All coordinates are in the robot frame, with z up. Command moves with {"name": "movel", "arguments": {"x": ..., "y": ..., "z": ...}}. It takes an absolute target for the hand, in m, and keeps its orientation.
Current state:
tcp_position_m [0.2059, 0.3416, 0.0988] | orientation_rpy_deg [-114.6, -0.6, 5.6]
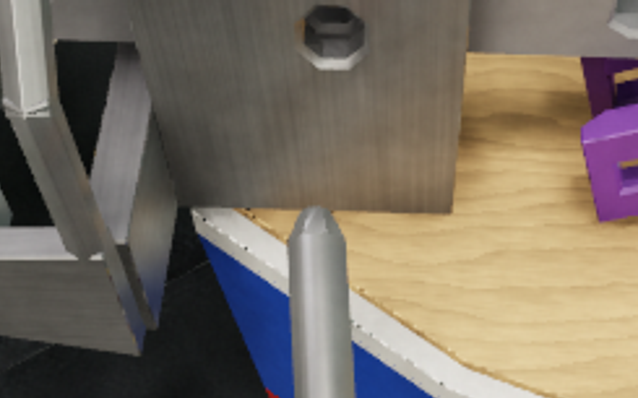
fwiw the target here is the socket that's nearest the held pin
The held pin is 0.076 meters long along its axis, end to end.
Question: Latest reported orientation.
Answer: [-114.6, -0.6, 5.6]
